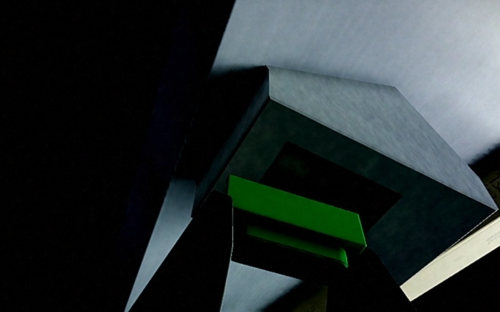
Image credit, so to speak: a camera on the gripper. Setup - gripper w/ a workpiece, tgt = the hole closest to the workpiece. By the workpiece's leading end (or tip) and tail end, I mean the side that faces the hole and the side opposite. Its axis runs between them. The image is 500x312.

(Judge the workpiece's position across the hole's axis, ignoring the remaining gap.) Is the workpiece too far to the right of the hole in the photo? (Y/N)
N
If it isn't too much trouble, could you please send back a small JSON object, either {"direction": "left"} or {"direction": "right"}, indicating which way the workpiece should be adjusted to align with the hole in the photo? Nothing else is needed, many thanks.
{"direction": "right"}
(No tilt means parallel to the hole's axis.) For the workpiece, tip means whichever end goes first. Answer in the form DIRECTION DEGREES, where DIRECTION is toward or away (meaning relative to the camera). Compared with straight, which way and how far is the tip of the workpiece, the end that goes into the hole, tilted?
toward 2
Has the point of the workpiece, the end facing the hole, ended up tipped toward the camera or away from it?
Toward the camera
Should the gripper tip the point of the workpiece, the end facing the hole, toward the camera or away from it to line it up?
Away from it
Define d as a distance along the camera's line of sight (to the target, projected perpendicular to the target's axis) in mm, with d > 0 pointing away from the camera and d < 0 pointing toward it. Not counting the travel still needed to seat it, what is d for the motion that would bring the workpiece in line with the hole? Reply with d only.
7.8
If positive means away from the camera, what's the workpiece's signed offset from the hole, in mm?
-7.8 mm
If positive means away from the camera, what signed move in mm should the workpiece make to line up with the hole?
+7.8 mm
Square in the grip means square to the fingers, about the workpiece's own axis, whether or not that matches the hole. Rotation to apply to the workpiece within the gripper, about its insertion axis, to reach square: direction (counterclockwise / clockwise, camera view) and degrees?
clockwise, 6°
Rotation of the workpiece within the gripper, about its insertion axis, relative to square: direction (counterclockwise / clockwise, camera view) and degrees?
counterclockwise, 6°
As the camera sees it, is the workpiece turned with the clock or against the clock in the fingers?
against
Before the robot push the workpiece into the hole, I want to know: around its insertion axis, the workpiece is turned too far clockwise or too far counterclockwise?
Too far counterclockwise
